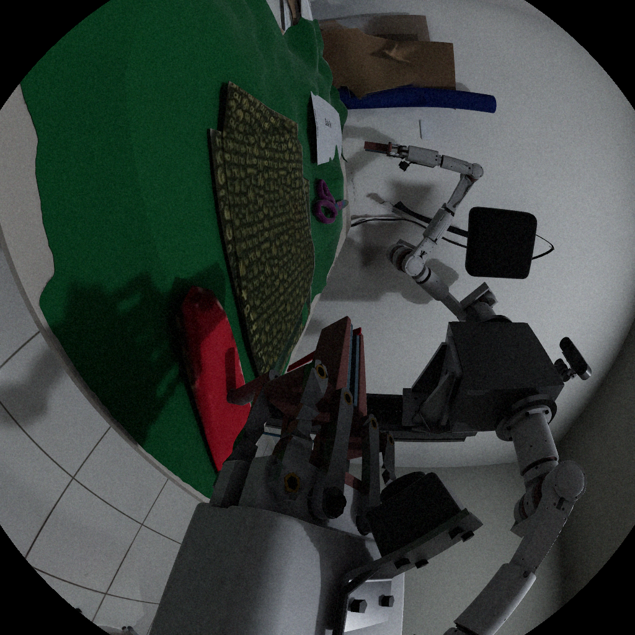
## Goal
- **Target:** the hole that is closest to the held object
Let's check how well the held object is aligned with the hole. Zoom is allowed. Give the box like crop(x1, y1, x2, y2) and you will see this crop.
crop(230, 310, 330, 410)
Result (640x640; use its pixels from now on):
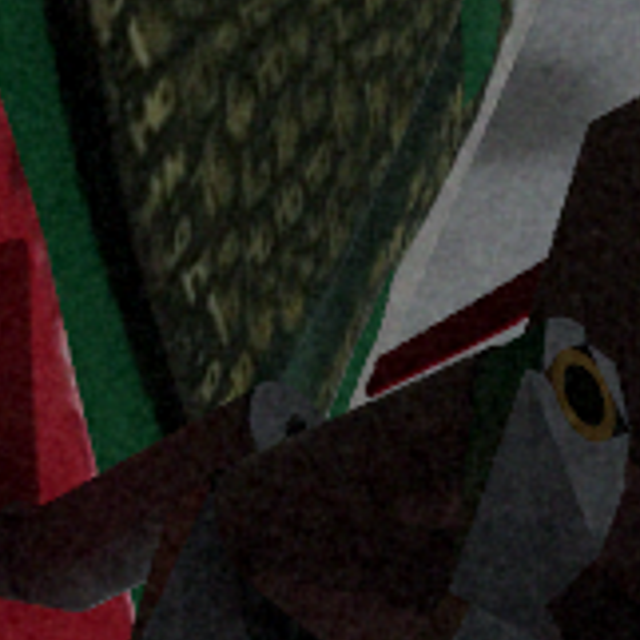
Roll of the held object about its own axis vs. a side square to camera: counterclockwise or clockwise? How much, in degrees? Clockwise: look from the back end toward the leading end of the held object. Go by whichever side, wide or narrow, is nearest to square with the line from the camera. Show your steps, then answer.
Across its leading end, its midline runs from (364, 375) to (375, 385)
Square to the camera, that would run from (366, 373) to (373, 387)
So it's rolled about 30° counterclockwise
Answer: Counterclockwise, 30°
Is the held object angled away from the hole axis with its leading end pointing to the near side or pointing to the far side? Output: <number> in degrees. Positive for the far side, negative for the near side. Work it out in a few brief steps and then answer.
If it were straight, the held object would be seen about 58° from end-on
It's seen about 58° from end-on
Its back end leans 58 - 58 = 0°
Answer: 0
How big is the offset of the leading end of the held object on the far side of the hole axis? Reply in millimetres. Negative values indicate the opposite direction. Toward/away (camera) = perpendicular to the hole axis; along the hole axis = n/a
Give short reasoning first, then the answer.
Leading end at (370, 380), hole at (293, 438)
Gap along the axis ≈ 10.5 mm
Pushed straight in, it lands at (303, 416)
Its miss has a component of 19.2 px to the far side
Scale that way ≈ 4.88 px/mm
Offset = 19.2 / 4.88 = 3.9 mm
Answer: 3.9
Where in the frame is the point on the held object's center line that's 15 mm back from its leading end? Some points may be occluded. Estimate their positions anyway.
(471, 323)
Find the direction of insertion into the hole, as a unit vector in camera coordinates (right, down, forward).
[-0.79, 0.50, 0.35]
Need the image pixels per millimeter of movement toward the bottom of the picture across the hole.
8.7
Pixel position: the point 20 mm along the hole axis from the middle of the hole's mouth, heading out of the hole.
(425, 367)
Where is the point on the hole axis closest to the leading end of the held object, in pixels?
(360, 402)
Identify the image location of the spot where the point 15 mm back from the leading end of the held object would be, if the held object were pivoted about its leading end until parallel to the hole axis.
(471, 324)
